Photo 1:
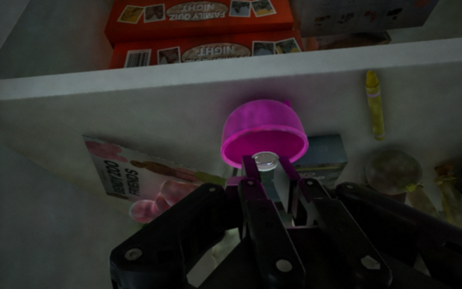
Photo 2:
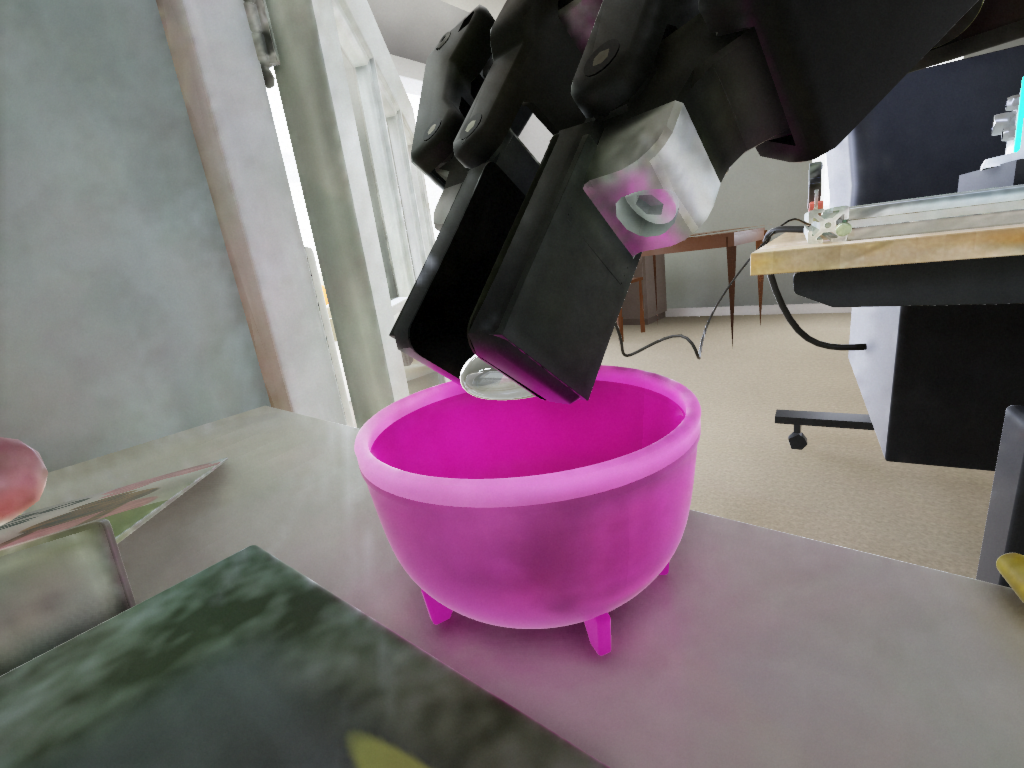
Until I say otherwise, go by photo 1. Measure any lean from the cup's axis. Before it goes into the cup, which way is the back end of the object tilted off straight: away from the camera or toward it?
The back end is tilted 3° toward the camera.
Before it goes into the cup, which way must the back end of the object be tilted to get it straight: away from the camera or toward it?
The back end must be tilted 3° away from the camera.
